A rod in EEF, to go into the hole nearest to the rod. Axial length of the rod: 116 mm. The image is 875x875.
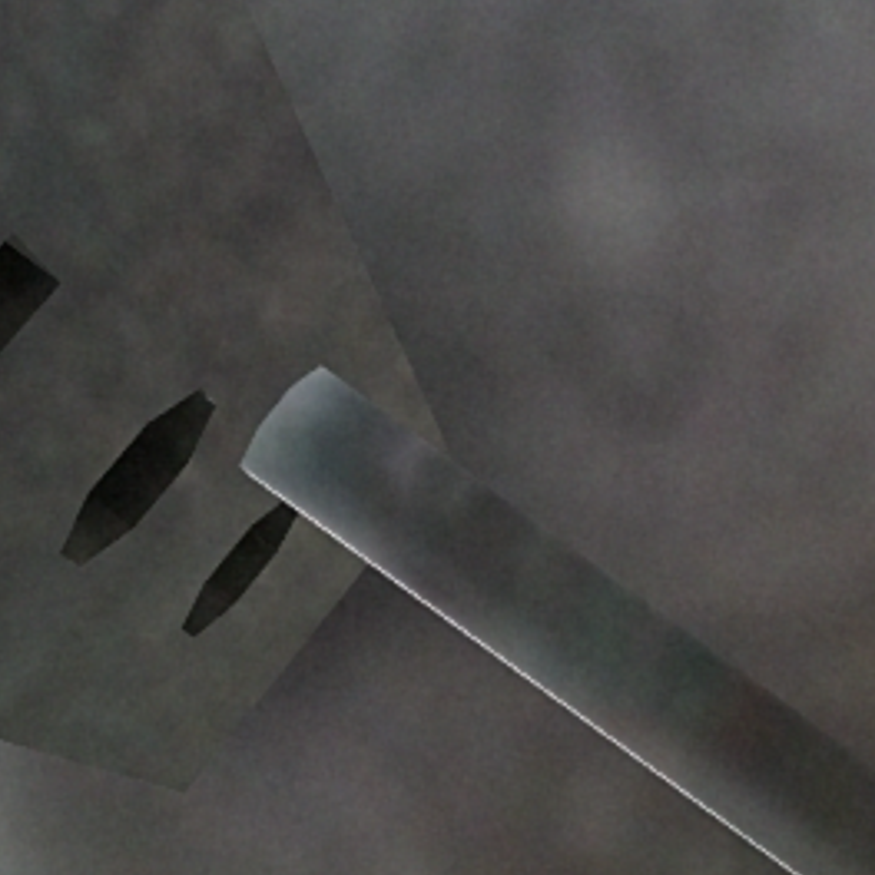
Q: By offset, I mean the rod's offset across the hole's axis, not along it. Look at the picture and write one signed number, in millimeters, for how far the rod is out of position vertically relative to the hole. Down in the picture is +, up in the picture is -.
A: -5 mm
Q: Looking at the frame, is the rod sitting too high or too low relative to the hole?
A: Too high
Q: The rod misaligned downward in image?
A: No
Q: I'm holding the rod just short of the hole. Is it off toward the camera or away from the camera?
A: It's off toward the camera.
